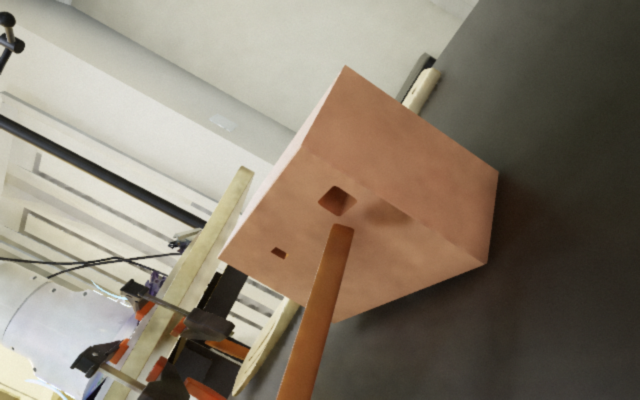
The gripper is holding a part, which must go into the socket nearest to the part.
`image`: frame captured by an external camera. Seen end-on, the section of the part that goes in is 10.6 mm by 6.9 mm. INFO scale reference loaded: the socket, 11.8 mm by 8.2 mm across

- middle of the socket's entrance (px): [336, 201]
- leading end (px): [343, 230]
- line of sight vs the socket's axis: 54 degrees
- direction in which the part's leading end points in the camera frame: [0.26, -0.79, 0.56]
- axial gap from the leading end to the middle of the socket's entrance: 3.7 mm
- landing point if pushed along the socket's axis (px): [347, 220]
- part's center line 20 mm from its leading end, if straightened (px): [319, 291]
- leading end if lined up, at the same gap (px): [332, 211]
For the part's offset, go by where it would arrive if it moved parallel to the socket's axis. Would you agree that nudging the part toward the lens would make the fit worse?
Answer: No
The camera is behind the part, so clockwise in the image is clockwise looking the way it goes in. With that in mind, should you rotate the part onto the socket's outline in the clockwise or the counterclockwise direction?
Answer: Rotate it in the clockwise direction.
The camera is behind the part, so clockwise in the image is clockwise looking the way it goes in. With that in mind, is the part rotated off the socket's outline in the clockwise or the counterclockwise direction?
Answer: It's rotated off in the counterclockwise direction.
